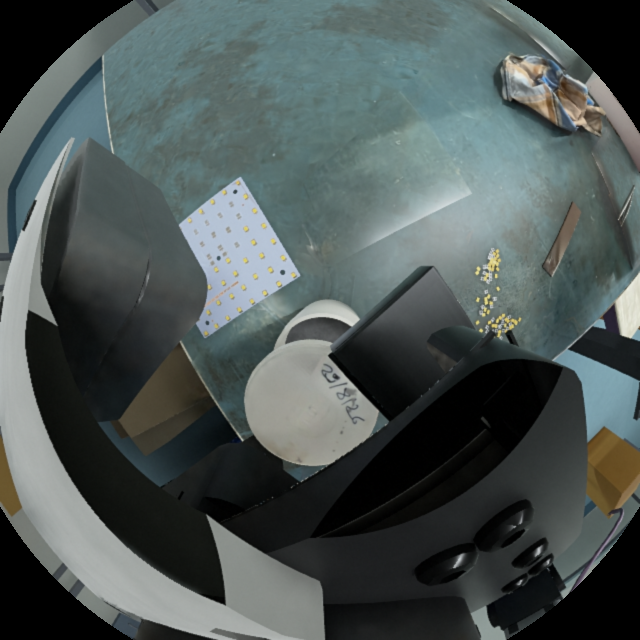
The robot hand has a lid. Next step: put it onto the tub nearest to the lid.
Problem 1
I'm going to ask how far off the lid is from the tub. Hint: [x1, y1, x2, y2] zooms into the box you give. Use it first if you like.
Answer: [220, 270, 440, 490]
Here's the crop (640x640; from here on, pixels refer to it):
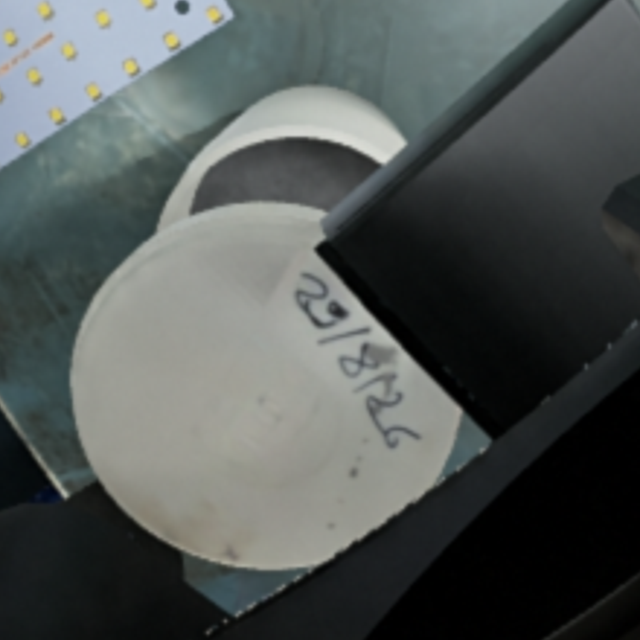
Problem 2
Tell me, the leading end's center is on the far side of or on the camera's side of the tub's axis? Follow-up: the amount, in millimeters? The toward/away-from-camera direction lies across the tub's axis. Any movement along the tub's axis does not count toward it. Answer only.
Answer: Far side, 15.9 mm
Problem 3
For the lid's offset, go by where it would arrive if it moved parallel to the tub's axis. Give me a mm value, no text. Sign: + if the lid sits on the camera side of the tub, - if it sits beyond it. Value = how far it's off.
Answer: -15.9
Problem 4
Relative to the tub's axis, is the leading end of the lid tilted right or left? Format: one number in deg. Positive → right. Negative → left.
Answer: -2
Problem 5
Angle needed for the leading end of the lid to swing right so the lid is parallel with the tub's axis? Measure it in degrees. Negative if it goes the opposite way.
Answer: 2
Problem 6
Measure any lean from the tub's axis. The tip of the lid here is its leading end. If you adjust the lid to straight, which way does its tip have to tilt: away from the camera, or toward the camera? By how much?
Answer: Toward the camera, 3 degrees
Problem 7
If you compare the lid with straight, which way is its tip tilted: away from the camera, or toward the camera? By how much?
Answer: Away from the camera, 3 degrees
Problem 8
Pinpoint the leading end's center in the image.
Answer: [267, 379]
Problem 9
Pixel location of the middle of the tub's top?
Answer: [298, 273]
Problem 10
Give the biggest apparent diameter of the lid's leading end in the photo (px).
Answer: 360 px
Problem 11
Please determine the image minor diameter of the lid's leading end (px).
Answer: 322 px
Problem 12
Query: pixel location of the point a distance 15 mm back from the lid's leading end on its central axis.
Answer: [261, 420]
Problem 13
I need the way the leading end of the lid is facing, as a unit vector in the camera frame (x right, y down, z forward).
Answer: [0.03, -0.12, 0.99]
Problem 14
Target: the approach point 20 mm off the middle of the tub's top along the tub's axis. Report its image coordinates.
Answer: [290, 317]
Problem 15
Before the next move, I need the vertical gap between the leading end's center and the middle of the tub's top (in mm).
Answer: 11.6 mm
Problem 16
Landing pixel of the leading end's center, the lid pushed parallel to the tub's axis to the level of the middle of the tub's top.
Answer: [274, 350]
